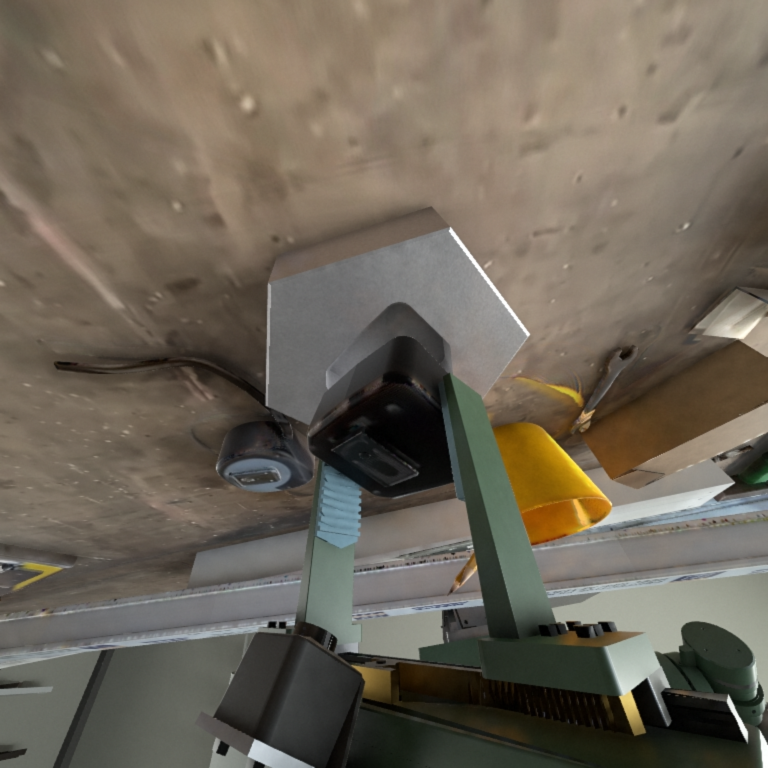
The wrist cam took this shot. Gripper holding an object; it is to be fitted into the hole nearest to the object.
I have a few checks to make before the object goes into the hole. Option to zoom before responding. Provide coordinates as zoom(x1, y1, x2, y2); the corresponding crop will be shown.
zoom(260, 210, 570, 520)
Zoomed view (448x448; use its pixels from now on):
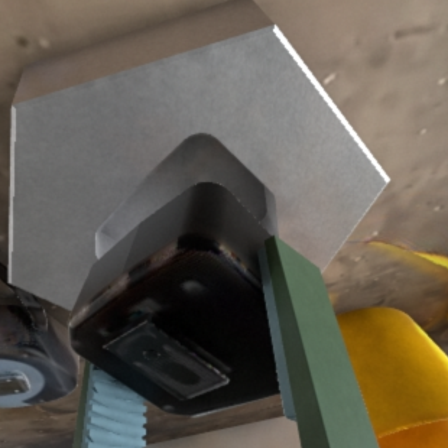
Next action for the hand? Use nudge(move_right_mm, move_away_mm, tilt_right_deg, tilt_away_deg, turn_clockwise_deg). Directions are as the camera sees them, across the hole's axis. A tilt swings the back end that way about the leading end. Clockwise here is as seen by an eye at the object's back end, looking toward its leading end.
nudge(2.0, 5.6, 16, 5, 0)
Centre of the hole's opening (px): (192,234)
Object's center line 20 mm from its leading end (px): (190,332)
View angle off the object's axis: 47.6 deg
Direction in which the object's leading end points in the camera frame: [0.16, -0.67, 0.73]
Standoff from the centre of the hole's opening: 35 mm
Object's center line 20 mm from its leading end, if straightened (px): (207,333)
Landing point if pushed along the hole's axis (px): (185,225)
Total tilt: 16.5 deg
